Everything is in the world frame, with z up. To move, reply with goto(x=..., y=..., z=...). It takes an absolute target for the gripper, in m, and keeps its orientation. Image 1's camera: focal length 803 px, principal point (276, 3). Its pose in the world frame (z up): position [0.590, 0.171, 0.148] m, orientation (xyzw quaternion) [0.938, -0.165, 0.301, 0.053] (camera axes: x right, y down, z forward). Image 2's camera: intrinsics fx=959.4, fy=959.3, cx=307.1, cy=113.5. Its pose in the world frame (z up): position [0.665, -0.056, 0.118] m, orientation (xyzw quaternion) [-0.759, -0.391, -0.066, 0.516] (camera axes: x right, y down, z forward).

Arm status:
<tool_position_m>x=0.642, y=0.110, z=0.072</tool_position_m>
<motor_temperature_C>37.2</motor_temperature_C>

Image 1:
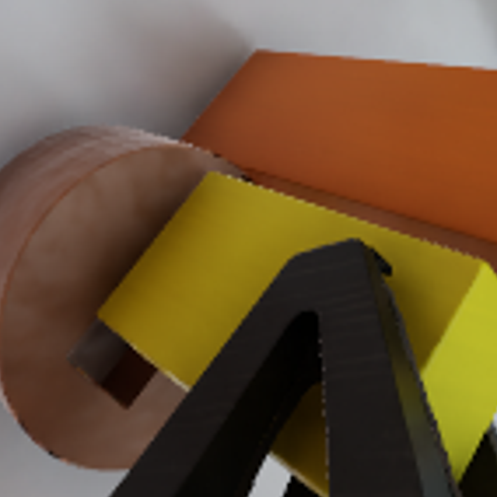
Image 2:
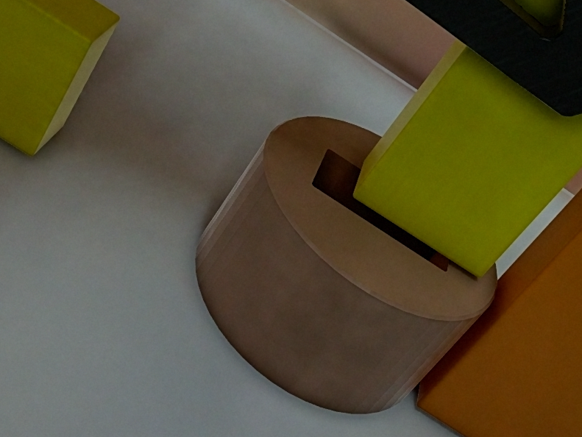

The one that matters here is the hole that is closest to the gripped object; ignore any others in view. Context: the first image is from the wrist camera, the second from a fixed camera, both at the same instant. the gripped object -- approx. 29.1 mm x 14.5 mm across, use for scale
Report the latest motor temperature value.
37.2 C
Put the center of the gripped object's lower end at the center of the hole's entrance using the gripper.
goto(x=0.636, y=0.105, z=0.071)
